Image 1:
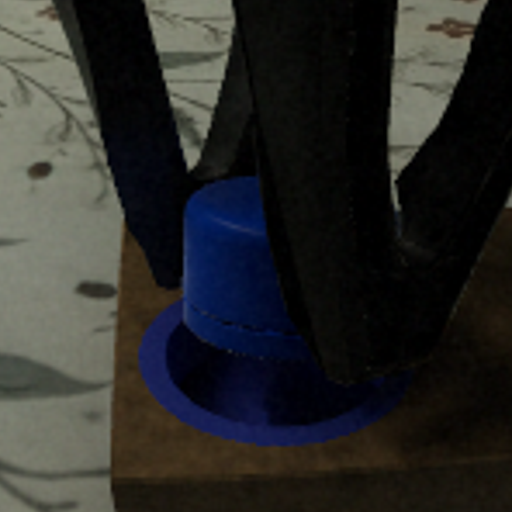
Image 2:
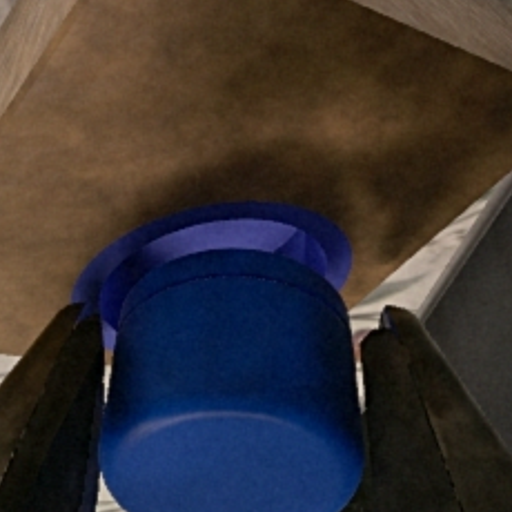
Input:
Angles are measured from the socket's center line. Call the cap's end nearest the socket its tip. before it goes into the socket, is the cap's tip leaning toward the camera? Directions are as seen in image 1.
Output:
yes
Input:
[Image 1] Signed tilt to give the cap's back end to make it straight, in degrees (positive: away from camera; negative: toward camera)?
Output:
-14°
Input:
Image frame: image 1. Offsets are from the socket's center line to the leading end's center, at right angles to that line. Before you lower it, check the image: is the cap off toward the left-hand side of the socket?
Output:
No
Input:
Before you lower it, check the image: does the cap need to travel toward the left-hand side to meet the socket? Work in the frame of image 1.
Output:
Yes
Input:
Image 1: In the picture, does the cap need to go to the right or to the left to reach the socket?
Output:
It needs to go to the left.
